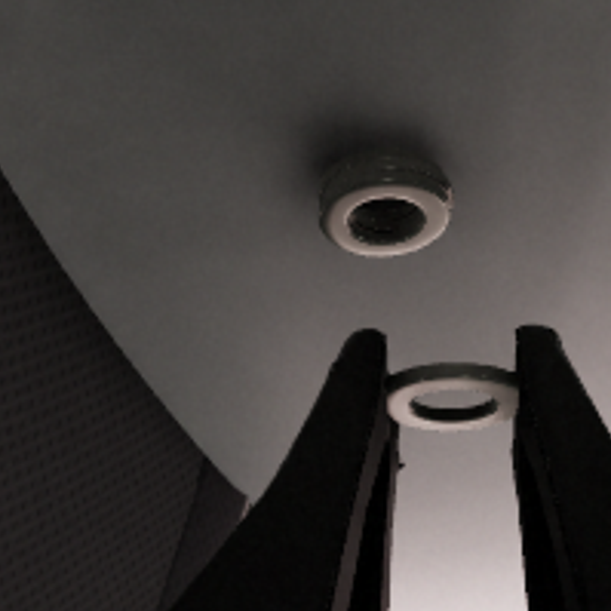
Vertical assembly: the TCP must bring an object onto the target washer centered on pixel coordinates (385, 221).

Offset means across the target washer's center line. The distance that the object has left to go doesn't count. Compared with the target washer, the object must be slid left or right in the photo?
Left
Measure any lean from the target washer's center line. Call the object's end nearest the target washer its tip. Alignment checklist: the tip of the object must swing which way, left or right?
left
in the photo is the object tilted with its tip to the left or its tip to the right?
right
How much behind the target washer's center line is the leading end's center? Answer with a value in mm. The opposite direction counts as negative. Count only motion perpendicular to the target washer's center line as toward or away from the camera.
2
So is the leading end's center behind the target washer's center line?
yes
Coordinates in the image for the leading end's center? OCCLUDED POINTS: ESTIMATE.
x=452, y=393
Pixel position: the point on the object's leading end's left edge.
x=375, y=394
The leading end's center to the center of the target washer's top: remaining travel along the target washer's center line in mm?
27 mm
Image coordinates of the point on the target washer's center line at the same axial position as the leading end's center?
x=403, y=392
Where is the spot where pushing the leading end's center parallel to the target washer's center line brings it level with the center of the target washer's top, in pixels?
x=427, y=225
